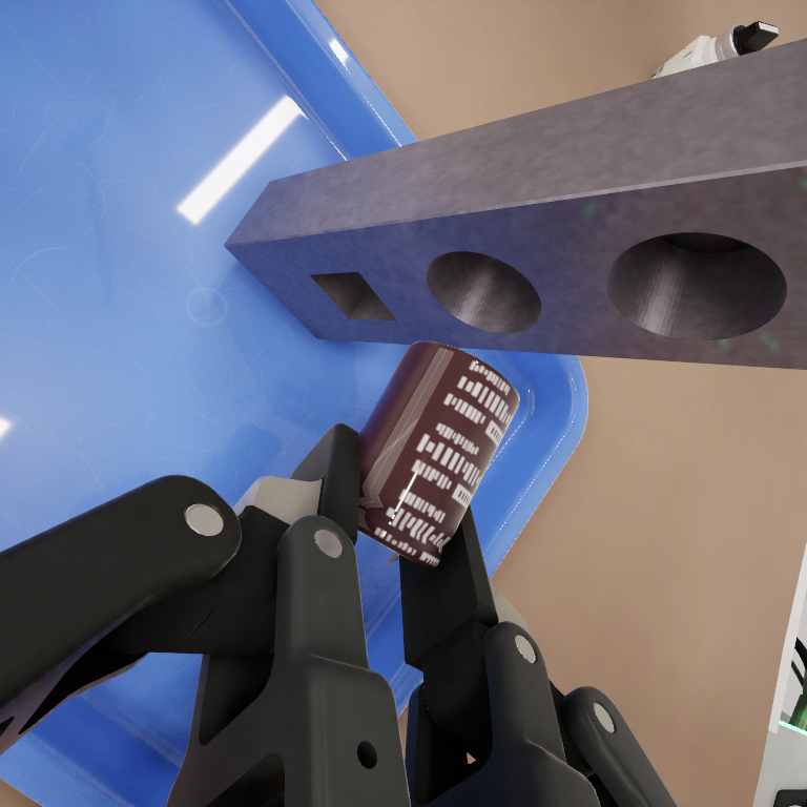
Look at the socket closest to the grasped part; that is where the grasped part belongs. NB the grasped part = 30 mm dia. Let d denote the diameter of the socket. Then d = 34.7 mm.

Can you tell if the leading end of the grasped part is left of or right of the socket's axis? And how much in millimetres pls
Right, 4.5 mm
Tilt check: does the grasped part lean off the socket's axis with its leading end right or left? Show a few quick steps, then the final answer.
Leading end at (464, 373)
30 mm back along its center line: (405, 482)
If it were straight, that would be at (413, 484)
The difference has a component of 8.0 px left
At about 4.43 px/mm, that's 8.0 / 4.43 = 1.8 mm
Its tail end leans asin(1.8 / 30) = 3° that way, so its leading end points right
Answer: Right
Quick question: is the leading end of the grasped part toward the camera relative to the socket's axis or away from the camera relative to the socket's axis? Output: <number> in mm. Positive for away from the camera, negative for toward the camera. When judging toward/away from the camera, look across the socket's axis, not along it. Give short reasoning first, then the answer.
Leading end at (464, 373), socket at (482, 295)
Gap along the axis ≈ 30.7 mm
Pushed straight in, it lands at (508, 277)
Its miss has a component of 27.0 px toward the camera
Scale that way ≈ 2.2 px/mm
Offset = 27.0 / 2.2 = 12.3 mm
Answer: -12.3
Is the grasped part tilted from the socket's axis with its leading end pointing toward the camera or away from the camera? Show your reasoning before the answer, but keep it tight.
If it were straight, the grasped part would be seen about 64° from end-on
It's seen about 71° from end-on
Its tail end leans 71 - 64 = 7° away from the camera, so its leading end points toward the camera
Answer: Toward
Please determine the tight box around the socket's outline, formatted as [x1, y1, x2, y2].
[426, 251, 541, 333]
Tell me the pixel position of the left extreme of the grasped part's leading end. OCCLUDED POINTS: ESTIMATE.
(410, 345)
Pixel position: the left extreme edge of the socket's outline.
(427, 271)
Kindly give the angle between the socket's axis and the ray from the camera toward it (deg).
56°
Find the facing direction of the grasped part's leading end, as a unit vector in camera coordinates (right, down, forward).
[0.48, -0.85, 0.22]
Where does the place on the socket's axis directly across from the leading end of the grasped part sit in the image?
(439, 384)
